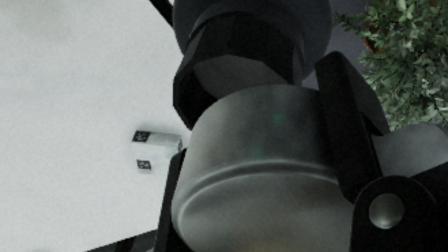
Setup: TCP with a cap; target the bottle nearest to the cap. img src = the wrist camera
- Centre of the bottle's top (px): x=236, y=105
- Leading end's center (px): x=280, y=155
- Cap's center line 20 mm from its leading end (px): x=278, y=219
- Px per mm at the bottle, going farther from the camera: 2.2
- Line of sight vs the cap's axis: 49 degrees
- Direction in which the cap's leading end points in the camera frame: [0.05, -0.68, 0.73]
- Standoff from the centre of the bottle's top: 24.7 mm
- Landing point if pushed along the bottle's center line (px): x=283, y=99
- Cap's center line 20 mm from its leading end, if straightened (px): x=276, y=218
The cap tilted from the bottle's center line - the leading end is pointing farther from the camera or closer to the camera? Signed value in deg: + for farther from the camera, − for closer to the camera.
-1
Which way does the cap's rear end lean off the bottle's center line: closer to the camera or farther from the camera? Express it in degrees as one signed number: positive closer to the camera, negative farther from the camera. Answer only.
-1
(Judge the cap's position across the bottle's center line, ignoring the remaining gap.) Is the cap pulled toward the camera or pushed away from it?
pulled
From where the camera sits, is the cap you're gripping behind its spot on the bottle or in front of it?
In front
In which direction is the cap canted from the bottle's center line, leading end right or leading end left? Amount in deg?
Left, 1 degree
